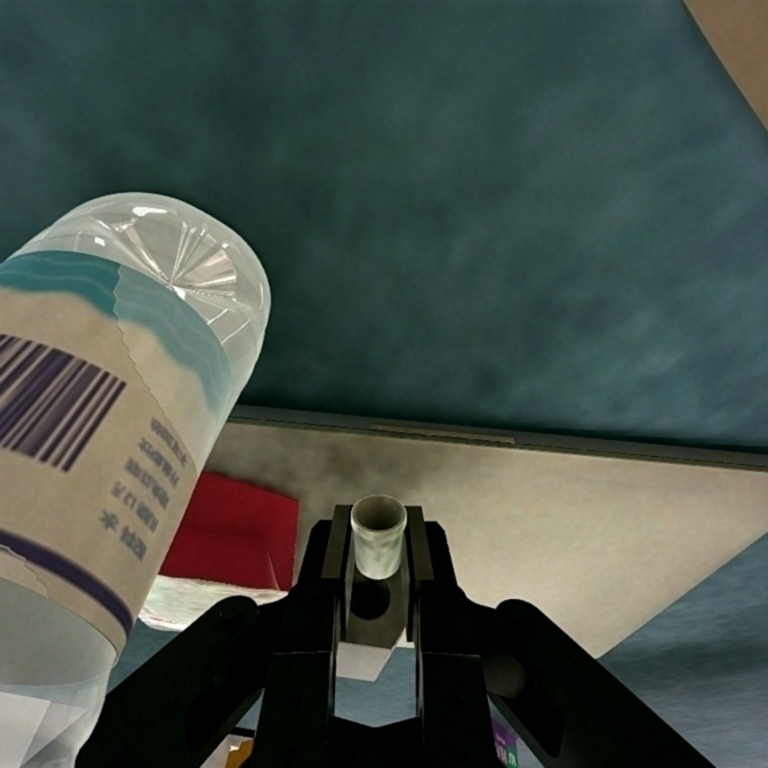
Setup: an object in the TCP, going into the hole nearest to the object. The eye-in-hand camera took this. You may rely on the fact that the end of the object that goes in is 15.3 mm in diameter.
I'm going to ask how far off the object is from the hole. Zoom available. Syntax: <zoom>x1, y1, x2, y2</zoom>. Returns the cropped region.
<zoom>310, 490, 460, 640</zoom>
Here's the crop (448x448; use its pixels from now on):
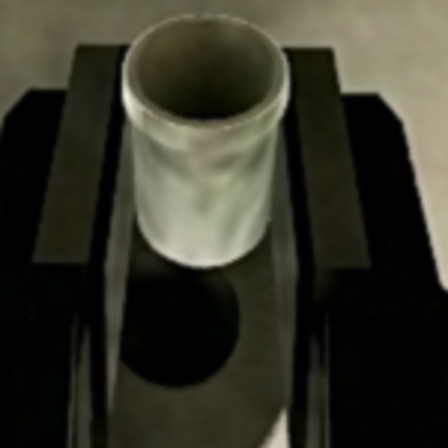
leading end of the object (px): x=203, y=219
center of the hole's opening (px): x=173, y=314
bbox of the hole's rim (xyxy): [105, 247, 240, 387]
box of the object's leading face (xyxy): [137, 168, 268, 274]
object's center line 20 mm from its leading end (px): x=205, y=81
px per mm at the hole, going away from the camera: 8.2
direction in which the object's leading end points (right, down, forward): [-0.02, 0.89, 0.45]
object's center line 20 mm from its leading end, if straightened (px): x=235, y=127
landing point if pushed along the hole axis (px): x=169, y=313
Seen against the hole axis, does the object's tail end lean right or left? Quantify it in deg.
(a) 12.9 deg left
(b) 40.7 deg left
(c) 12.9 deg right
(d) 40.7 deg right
a
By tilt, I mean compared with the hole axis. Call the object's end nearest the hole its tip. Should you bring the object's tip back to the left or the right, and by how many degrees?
The left, 12.9°
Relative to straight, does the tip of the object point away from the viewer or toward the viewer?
toward
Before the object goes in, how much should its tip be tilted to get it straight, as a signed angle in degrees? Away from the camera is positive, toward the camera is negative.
+12.5°
